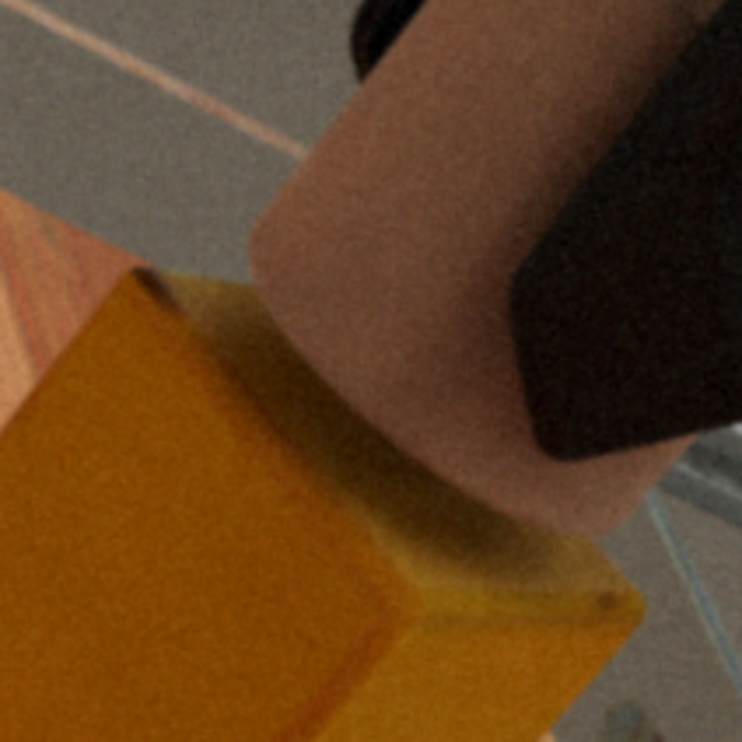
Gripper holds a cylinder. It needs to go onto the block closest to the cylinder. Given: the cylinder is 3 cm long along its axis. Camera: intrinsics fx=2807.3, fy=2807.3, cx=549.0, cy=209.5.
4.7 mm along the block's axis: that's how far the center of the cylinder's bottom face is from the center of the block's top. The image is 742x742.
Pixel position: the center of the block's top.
(403, 436)

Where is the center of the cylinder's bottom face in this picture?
(433, 379)

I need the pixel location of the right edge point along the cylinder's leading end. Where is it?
(616, 529)

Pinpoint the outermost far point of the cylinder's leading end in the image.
(477, 325)

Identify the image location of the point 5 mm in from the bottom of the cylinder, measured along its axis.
(482, 318)

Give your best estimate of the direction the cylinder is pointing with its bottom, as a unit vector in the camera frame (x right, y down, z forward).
[-0.61, 0.75, 0.25]

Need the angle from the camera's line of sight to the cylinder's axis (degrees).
71.6

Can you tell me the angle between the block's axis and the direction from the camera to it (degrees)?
69.9

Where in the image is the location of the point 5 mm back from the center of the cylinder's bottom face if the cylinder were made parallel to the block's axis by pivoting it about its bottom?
(482, 318)

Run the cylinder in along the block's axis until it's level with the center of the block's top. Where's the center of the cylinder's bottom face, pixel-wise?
(387, 434)

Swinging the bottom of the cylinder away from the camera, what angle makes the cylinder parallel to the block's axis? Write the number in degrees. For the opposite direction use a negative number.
0.4

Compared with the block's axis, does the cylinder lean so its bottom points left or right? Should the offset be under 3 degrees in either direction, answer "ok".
ok

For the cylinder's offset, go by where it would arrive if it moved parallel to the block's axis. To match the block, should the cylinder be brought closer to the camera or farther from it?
Farther

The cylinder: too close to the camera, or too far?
Too close

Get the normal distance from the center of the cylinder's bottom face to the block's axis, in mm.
1.8

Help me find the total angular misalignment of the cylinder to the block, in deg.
0.4
